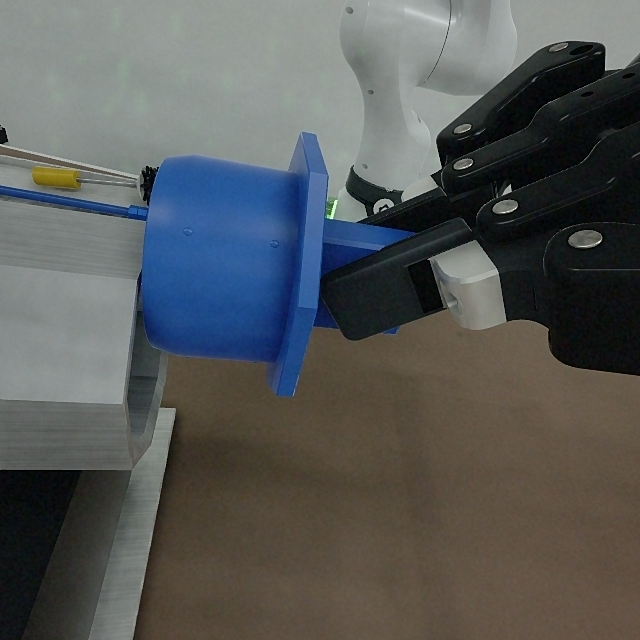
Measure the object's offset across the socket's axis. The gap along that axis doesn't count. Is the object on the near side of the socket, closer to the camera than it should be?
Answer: Yes
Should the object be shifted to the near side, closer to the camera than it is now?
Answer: No
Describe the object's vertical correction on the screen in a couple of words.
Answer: Move it down
